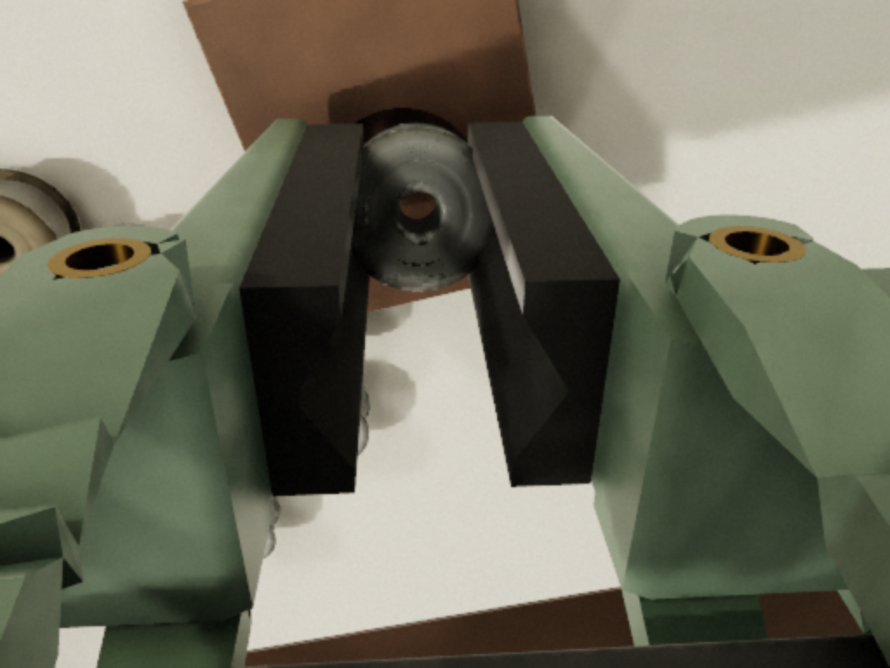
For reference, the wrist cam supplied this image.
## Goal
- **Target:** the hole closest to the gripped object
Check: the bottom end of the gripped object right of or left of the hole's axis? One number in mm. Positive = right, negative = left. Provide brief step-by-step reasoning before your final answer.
Leading end at (416,199), hole at (403,186)
Gap along the axis ≈ 6.3 mm
Pushed straight in, it lands at (415,182)
Its miss has a component of 12.2 px right
Scale that way ≈ 6.39 px/mm
Offset = 12.2 / 6.39 = 1.9 mm
Answer: 1.9
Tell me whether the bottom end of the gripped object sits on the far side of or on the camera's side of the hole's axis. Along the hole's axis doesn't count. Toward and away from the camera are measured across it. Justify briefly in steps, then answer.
Leading end at (416,199), hole at (403,186)
Gap along the axis ≈ 6.3 mm
Pushed straight in, it lands at (415,182)
Its miss has a component of 3.9 px towards the camera
Scale that way ≈ 5.98 px/mm
Offset = 3.9 / 5.98 = 0.7 mm
Answer: Camera's side
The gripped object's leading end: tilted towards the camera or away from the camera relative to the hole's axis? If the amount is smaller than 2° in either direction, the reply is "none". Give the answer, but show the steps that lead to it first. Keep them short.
If it were straight, the gripped object would be seen about 25° from end-on
It's seen about 9° from end-on
Its rear end leans 25 - 9 = 16° towards the camera, so its leading end points away from the camera
Answer: Away
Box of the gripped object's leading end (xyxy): [342, 122, 490, 270]
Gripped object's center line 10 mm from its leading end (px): (418,211)
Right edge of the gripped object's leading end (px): (490,194)
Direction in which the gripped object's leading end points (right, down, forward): [-0.06, -0.34, 0.94]
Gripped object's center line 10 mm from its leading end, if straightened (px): (419,230)
